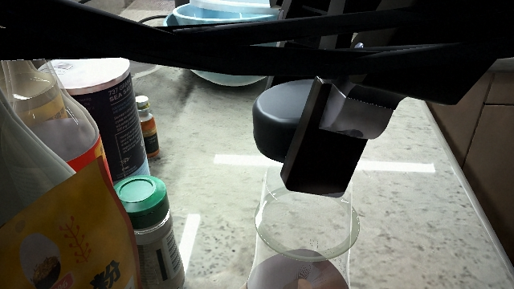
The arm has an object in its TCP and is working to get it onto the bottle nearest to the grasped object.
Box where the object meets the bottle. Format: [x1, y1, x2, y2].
[200, 99, 390, 289]
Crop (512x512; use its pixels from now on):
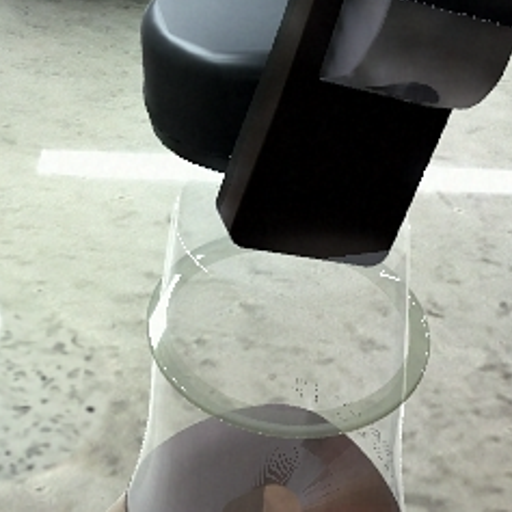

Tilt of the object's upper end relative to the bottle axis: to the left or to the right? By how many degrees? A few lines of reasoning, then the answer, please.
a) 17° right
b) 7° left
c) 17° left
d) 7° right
Leading end at [288, 103]
10 mm back along its center line: [284, 39]
If it were straight, that would be at [293, 41]
The difference has a component of 9.1 px to the left
At about 7.42 px/mm, that's 9.1 / 7.42 = 1.2 mm
Its upper end leans asin(1.2 / 10) = 7° that way, so its leading end points to the right
=> b

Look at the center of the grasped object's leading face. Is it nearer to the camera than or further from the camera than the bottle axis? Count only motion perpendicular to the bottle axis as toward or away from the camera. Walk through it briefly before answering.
Leading end at [288, 103], bottle at [290, 215]
Gap along the axis ≈ 5.2 mm
Pushed straight on, it lands at [286, 133]
Its miss has a component of 80.8 px further from the camera
Scale that way ≈ 4.38 px/mm
Offset = 80.8 / 4.38 = 18.4 mm
=> further

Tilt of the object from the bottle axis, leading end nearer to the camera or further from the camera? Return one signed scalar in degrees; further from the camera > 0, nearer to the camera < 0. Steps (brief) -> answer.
If it were straight, the object would be seen about 57° from end-on
It's seen about 60° from end-on
Its upper end leans 60 - 57 = 3° further from the camera, so its leading end points nearer to the camera
=> -3
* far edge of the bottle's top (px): [295, 146]
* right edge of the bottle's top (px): [412, 225]
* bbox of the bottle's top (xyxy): [171, 146, 410, 297]
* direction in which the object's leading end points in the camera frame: [0.12, 0.86, 0.50]
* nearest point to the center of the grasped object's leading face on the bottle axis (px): [292, 183]
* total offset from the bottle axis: 18.5 mm
